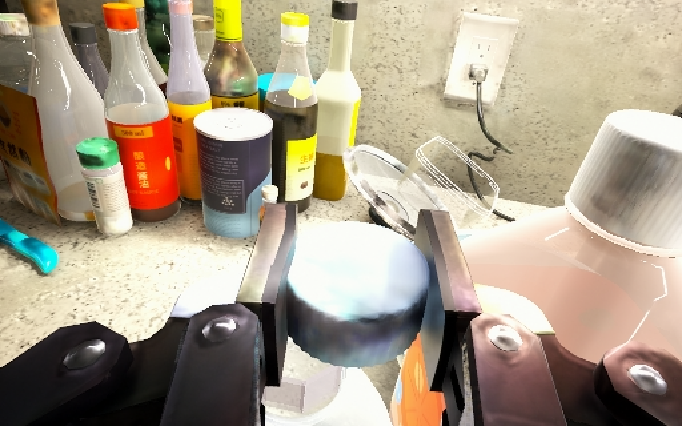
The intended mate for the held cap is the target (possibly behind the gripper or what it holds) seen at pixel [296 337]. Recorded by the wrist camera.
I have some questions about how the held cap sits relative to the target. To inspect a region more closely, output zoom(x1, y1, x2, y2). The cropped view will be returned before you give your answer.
zoom(70, 36, 460, 426)
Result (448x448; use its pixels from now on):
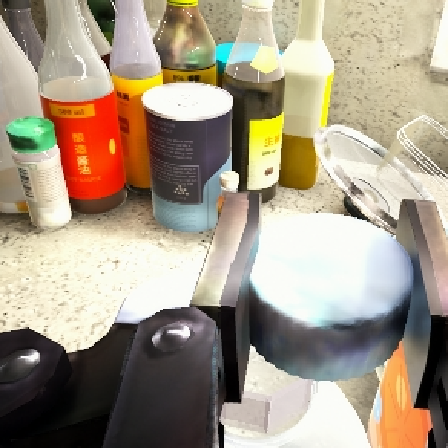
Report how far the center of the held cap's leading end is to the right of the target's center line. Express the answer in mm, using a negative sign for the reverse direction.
12
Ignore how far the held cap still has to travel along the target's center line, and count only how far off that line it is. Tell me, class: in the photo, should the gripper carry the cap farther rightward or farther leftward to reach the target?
It should carry it farther leftward.
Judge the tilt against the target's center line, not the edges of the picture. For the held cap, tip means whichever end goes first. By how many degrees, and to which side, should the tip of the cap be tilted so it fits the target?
3.2° to the left
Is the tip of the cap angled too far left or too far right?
Too far right
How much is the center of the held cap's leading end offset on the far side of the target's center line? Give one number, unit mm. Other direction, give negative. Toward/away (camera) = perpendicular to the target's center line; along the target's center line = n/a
0
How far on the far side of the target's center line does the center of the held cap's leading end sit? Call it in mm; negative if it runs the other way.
0
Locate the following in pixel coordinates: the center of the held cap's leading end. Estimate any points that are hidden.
x=323, y=313
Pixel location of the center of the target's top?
x=260, y=346
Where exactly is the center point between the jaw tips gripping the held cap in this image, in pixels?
x=325, y=233
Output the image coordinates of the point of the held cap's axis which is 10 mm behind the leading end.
x=326, y=277
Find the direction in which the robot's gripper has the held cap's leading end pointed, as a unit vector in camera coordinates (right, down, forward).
[-0.05, 0.83, 0.56]
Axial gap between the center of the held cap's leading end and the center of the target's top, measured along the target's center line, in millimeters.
13 mm
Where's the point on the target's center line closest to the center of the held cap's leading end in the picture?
x=263, y=305
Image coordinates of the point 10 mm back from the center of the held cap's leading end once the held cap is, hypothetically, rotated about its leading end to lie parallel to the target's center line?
x=329, y=277
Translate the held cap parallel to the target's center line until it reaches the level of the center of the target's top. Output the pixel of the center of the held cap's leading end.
x=316, y=354
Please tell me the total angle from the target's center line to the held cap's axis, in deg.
3.2 degrees
